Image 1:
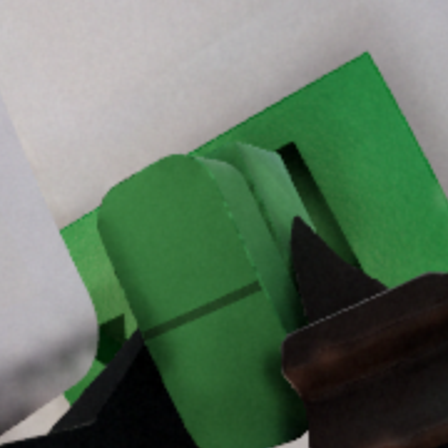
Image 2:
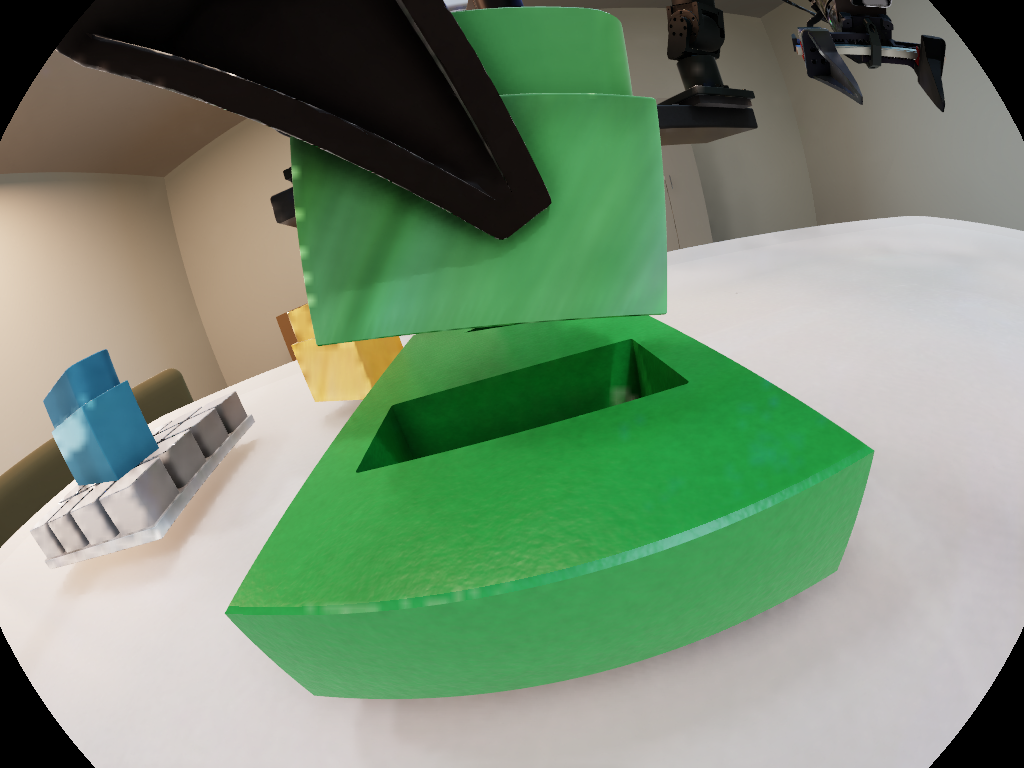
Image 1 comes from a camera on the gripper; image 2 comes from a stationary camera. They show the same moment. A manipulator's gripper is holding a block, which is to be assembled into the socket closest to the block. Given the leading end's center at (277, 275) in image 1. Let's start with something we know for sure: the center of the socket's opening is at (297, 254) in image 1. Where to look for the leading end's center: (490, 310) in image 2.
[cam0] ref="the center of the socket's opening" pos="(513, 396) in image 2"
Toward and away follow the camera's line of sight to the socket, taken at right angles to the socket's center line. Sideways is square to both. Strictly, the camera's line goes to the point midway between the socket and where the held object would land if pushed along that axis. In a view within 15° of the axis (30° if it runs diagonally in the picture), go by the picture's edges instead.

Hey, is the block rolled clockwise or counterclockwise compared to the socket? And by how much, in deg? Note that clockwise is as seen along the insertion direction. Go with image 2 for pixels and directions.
Clockwise, 1°
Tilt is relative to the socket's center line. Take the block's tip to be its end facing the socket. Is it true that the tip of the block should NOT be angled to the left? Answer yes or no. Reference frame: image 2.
yes
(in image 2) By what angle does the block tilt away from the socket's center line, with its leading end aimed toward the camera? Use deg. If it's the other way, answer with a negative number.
-1
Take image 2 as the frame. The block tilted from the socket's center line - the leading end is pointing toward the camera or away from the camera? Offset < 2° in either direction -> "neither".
neither
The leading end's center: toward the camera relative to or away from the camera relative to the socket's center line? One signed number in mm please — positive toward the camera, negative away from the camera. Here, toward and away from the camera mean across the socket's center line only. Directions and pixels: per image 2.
-3.3
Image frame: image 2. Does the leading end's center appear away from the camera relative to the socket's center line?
Yes
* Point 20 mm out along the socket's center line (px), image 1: (286, 273)
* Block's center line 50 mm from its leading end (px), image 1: (212, 306)
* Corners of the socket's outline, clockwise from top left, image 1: (205, 189), (293, 140), (389, 318), (300, 358)
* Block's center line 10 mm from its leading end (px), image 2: (485, 260)
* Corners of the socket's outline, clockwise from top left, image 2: (391, 405), (631, 338), (690, 382), (354, 473)
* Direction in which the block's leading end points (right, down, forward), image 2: [0.08, 0.93, 0.36]
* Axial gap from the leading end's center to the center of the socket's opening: 18.0 mm
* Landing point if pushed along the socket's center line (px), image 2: (513, 390)
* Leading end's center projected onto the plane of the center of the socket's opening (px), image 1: (288, 258)
